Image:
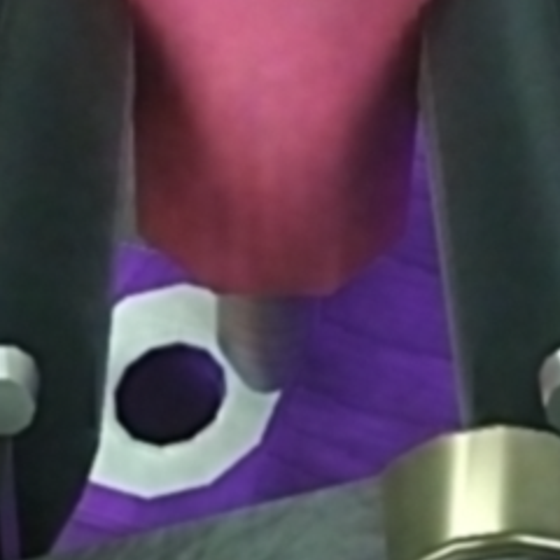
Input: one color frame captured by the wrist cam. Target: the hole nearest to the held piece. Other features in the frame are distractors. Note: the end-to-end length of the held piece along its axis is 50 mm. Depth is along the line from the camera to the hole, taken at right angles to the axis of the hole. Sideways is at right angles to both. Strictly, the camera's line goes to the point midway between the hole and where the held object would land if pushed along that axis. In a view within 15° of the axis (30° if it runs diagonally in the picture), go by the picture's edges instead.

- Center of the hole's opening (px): (166, 386)
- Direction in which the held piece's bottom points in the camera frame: [-0.06, 0.74, 0.67]
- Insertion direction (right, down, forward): [0.15, 0.59, 0.79]
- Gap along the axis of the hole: 4.5 mm
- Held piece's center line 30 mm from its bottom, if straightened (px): (175, 166)
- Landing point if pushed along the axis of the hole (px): (276, 400)
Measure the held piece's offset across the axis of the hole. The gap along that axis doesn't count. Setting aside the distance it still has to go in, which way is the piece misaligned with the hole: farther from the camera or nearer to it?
Nearer
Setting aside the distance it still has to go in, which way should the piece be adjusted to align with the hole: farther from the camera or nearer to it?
Farther
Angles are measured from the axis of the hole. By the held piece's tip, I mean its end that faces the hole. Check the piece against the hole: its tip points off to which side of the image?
Left
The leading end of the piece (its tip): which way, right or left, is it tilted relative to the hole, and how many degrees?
Left, 16°
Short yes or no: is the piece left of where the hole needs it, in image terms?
No
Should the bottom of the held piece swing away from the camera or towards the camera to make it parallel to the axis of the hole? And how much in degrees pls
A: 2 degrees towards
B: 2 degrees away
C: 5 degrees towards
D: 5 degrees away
D
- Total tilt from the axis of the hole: 16 degrees
